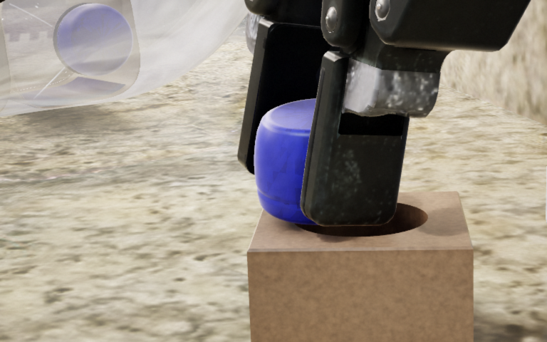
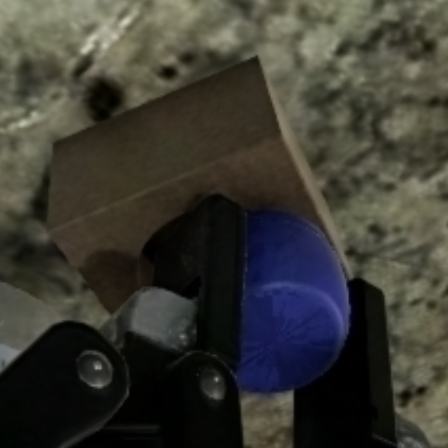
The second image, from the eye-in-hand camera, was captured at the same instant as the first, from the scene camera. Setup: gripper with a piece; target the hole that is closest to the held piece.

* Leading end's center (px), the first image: (322, 202)
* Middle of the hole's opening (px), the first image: (360, 217)
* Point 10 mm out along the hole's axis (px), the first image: (359, 177)
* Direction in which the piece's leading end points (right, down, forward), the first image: [0.07, 0.93, 0.37]
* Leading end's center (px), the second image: (261, 268)
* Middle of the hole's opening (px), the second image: (214, 267)
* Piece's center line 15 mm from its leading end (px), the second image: (270, 313)
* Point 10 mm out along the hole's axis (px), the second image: (220, 301)
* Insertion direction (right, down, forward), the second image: [-0.18, -0.55, 0.81]
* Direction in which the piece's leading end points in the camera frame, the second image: [-0.15, -0.42, 0.89]
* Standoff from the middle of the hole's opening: 3.2 mm
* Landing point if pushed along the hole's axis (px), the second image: (258, 257)
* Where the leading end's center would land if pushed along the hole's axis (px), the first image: (322, 215)
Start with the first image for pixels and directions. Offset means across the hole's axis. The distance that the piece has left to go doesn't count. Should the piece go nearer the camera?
Yes
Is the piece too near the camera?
No
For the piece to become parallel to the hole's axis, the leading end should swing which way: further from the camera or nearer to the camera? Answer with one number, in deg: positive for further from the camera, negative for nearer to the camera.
-9
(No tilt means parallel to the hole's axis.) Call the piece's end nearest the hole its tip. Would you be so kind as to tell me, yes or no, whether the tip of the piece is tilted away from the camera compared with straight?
Yes
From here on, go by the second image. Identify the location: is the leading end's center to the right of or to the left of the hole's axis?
Right
